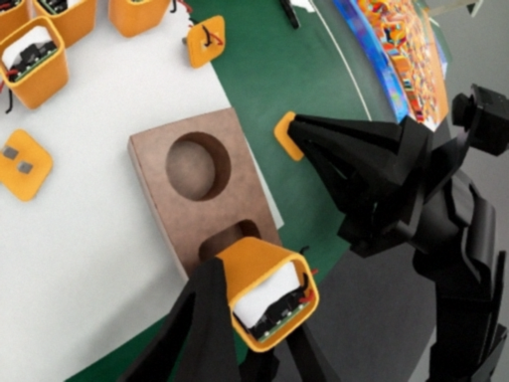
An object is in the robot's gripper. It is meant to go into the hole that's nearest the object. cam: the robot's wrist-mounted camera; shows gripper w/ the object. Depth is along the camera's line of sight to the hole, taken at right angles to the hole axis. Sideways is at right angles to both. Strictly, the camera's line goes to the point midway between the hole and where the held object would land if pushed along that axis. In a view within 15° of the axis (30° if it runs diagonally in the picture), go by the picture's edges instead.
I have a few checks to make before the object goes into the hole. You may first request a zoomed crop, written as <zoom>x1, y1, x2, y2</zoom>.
<zoom>80, 120, 300, 340</zoom>
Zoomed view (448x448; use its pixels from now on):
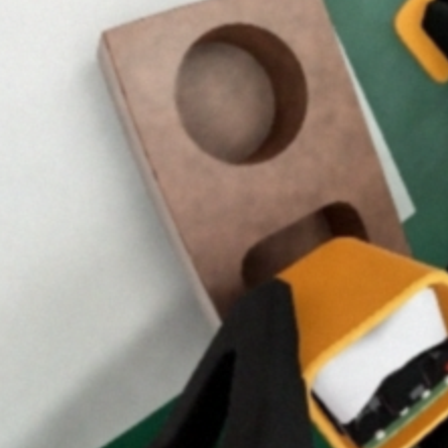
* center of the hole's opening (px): (318, 281)
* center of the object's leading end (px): (319, 312)
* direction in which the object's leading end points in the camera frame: [-0.50, -0.07, 0.87]
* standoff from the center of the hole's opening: 17.0 mm
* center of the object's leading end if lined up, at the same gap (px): (353, 295)
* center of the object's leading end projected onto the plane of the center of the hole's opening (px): (287, 295)
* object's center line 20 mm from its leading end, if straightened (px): (370, 337)
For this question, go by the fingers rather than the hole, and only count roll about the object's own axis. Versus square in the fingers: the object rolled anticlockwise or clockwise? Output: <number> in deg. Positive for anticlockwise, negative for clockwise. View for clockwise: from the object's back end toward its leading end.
-29
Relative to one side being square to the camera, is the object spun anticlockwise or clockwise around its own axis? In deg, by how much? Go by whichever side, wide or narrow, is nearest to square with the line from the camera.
17° clockwise
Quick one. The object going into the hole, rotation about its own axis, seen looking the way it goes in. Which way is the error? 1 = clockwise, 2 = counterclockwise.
2
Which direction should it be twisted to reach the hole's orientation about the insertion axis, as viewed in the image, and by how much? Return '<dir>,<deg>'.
clockwise,7
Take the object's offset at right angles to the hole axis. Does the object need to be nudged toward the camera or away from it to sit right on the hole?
Away from it
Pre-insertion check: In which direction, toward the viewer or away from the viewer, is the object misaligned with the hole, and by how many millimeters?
Toward the viewer, 6.7 mm
